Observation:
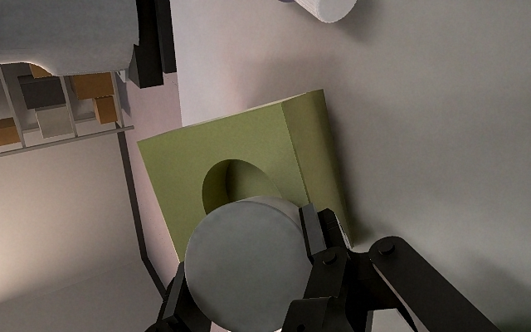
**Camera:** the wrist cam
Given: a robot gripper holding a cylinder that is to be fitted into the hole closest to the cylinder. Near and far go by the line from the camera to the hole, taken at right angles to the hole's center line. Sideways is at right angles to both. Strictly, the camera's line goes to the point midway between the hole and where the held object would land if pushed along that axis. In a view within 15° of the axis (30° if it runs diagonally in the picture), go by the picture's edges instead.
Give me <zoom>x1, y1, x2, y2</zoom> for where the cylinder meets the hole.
<zoom>110, 12, 430, 332</zoom>
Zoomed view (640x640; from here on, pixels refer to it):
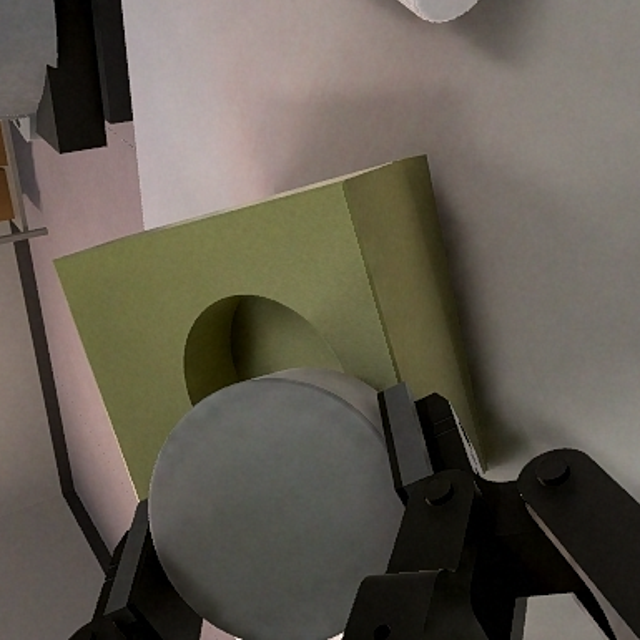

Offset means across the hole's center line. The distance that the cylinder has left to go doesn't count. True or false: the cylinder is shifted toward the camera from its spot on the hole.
True

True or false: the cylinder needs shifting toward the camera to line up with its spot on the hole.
False

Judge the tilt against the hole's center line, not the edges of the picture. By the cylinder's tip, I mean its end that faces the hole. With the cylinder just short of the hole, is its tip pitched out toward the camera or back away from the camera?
Back away from the camera

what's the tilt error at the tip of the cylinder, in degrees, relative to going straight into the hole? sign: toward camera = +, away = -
-27°

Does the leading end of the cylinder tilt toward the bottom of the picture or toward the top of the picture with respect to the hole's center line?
down

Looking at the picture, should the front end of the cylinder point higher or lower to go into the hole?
higher
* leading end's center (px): [311, 476]
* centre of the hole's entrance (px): [263, 391]
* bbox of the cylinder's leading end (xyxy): [207, 367, 421, 585]
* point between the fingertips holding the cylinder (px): [290, 479]
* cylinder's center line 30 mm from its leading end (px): [281, 504]
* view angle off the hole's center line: 43°
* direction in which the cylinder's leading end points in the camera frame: [0.21, 0.01, 0.98]
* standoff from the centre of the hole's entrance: 13 mm
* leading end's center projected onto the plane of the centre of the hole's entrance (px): [337, 452]
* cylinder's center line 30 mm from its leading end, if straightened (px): [239, 542]
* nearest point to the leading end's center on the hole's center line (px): [234, 411]
